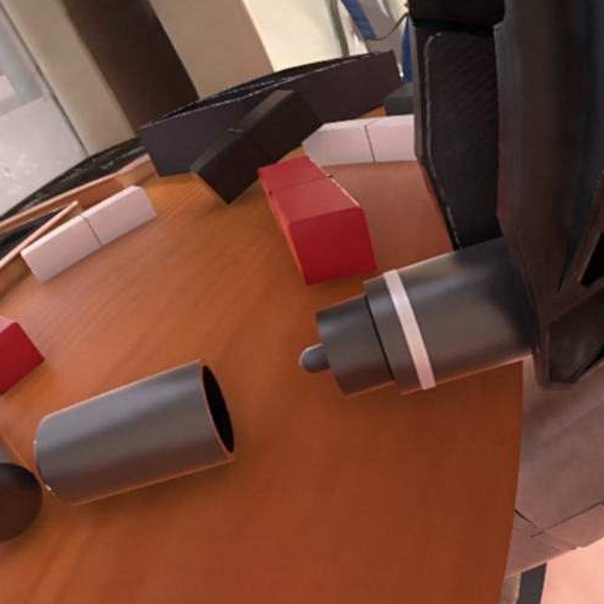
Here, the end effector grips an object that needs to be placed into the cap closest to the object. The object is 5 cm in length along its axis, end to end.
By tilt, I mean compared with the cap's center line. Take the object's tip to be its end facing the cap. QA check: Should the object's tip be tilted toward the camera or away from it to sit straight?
The tip should be tilted 14° toward the camera.
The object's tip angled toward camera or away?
away
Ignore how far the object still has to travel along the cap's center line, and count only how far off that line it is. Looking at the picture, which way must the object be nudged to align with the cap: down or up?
Down
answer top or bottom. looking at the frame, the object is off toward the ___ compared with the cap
top
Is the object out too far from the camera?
No
